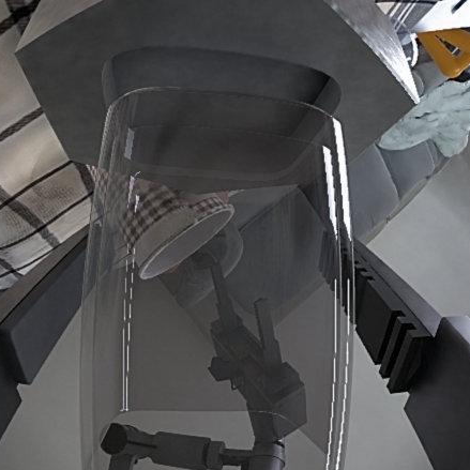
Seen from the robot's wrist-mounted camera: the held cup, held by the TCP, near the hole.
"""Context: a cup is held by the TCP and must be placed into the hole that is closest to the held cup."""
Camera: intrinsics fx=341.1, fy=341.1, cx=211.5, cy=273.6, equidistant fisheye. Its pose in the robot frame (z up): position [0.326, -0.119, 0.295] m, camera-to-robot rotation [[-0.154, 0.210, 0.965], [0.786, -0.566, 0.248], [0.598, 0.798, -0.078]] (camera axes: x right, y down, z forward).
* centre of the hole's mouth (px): (214, 124)
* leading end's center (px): (218, 144)
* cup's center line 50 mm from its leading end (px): (212, 321)
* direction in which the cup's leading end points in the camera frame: [0.03, -1.00, 0.09]
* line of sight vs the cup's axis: 63 deg
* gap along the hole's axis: 8 mm
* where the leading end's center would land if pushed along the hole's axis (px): (218, 122)
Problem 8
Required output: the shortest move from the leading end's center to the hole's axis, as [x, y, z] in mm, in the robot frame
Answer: [1.8, -0.8, -0.8]
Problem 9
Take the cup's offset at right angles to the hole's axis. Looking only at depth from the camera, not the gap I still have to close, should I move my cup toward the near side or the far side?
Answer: Toward the far side.
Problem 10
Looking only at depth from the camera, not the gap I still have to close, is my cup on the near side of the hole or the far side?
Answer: It's on the near side.
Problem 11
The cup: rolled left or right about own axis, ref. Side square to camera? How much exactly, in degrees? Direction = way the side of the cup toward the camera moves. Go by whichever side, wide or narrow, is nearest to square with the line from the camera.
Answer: right, 7 deg
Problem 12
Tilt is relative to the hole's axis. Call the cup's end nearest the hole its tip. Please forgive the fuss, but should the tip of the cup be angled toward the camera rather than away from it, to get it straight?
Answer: No
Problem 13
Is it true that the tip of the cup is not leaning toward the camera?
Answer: No
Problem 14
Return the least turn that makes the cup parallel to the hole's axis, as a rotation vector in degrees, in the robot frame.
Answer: [1, -3, -2]
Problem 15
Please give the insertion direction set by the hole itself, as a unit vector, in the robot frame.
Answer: [-0.07, 0.63, -0.78]
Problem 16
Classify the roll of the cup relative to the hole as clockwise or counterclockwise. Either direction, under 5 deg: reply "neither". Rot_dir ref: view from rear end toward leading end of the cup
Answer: neither
